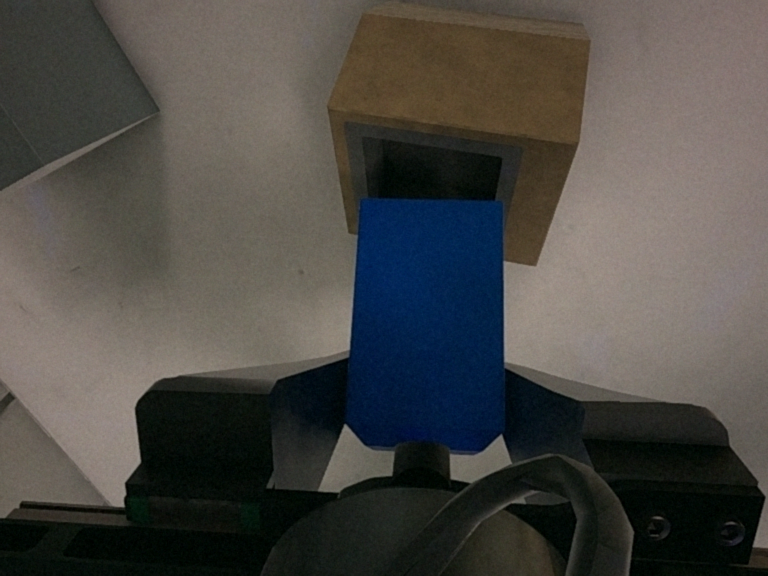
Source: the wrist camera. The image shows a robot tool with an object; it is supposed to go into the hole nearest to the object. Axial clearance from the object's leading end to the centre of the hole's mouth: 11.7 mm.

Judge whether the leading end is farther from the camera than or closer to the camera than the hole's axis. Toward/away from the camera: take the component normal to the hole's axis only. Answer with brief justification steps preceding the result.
Leading end at [430, 227], hole at [429, 192]
Gap along the axis ≈ 11.7 mm
Pushed straight in, it lands at [436, 201]
Its miss has a component of 7.2 px farther from the camera
Scale that way ≈ 1.72 px/mm
Offset = 7.2 / 1.72 = 4.2 mm
Final answer: Farther
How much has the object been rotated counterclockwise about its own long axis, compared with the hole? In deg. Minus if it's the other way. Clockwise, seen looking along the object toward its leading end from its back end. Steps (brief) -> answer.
Across its leading end, its midline runs from [366, 226] to [495, 229]
Matched to the hole, that would run from [366, 226] to [495, 229]
So it's rolled about 0°
Final answer: 0
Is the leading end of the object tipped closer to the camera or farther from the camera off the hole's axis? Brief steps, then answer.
If it were straight, the object would be seen about 56° from end-on
It's seen about 67° from end-on
Its back end leans 67 - 56 = 11° farther from the camera, so its leading end points closer to the camera
Final answer: Closer
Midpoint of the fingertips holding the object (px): [425, 362]
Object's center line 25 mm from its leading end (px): [428, 296]
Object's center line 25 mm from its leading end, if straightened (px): [415, 289]
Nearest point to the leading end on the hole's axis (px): [422, 219]
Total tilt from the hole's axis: 15°
